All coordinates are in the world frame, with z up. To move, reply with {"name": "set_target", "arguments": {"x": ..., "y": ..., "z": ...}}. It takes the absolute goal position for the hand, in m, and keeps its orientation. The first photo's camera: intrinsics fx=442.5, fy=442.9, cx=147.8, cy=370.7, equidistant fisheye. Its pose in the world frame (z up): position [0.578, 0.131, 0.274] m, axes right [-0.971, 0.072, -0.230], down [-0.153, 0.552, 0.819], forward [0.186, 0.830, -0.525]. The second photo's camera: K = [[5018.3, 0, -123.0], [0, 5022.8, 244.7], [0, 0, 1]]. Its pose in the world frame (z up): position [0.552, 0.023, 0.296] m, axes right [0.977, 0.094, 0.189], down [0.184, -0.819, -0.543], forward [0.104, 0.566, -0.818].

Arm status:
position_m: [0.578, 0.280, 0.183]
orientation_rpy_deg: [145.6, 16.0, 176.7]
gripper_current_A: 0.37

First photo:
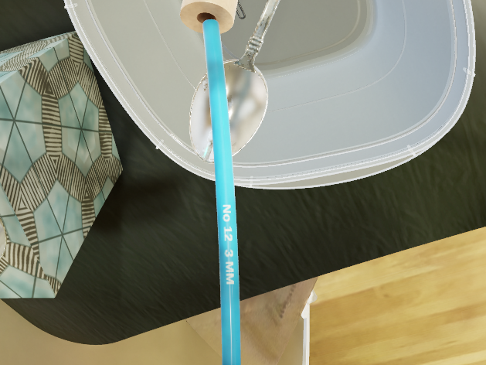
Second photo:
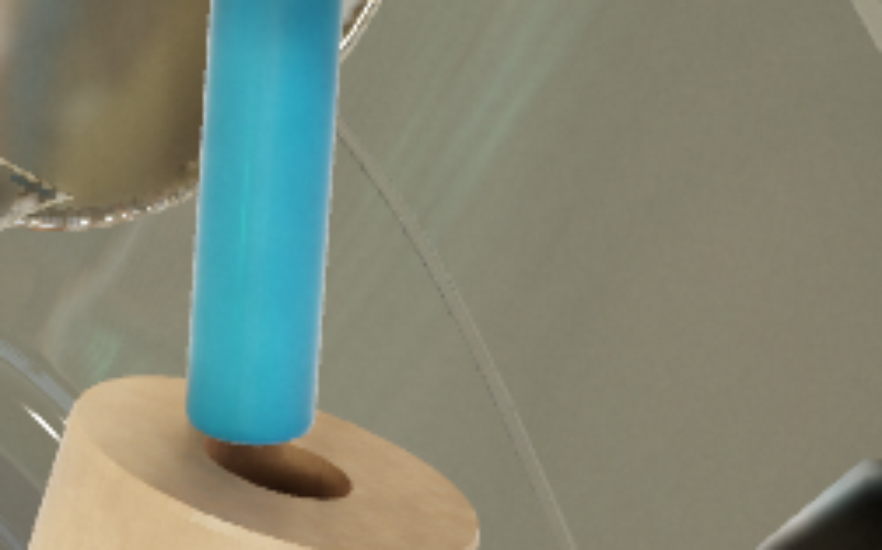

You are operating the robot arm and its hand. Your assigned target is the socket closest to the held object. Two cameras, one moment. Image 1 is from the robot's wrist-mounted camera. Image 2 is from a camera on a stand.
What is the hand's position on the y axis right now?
0.280 m
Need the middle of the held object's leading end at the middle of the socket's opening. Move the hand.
{"name": "set_target", "arguments": {"x": 0.580, "y": 0.278, "z": 0.183}}
